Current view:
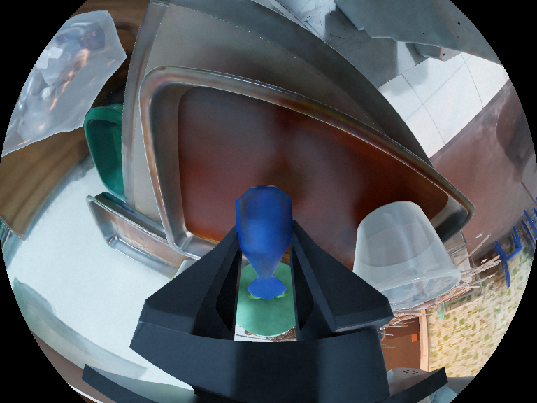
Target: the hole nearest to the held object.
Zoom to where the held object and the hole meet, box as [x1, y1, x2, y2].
[220, 200, 350, 330]
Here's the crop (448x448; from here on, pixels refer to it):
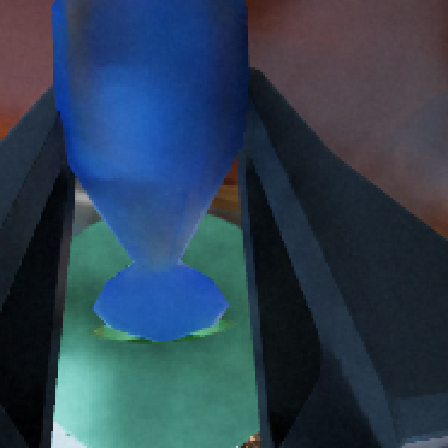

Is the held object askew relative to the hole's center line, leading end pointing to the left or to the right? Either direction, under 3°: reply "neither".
neither

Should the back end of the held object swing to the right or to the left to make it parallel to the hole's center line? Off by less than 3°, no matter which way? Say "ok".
ok

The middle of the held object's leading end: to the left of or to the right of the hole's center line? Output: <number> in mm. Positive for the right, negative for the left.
0.4

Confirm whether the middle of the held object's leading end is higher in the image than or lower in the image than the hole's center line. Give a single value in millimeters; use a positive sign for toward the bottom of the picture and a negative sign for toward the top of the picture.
3.7

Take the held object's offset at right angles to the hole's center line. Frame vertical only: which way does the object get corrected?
Toward the top

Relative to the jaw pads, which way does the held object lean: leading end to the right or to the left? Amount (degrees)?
Right, 1°

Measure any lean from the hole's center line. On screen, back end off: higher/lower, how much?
Higher, 9°

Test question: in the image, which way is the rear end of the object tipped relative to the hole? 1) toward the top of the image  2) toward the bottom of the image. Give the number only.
1
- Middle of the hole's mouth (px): [161, 329]
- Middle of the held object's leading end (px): [162, 336]
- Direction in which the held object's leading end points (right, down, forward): [0.01, 0.79, 0.62]
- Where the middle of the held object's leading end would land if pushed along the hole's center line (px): [163, 342]
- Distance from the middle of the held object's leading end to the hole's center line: 3.8 mm
